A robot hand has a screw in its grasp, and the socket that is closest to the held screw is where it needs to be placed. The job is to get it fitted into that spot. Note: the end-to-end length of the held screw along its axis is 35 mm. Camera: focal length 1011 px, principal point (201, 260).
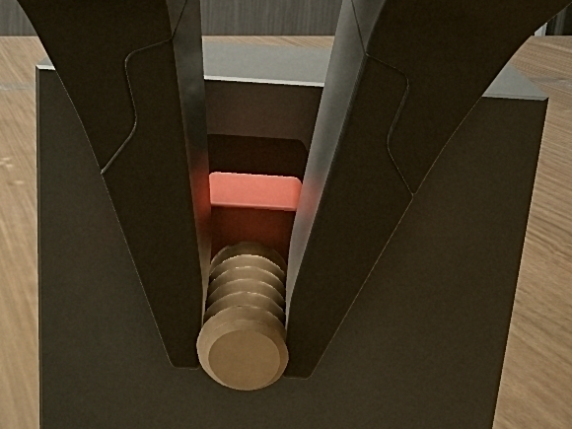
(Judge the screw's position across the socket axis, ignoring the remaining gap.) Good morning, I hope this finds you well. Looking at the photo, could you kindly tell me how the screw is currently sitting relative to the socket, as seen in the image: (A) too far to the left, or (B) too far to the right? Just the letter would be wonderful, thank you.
B
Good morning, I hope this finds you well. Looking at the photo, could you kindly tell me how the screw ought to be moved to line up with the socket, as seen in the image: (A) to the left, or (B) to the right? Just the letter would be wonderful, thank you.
A
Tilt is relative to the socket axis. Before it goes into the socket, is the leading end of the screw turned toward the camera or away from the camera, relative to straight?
toward
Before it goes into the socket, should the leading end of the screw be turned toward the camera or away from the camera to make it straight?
away
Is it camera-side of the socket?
No.
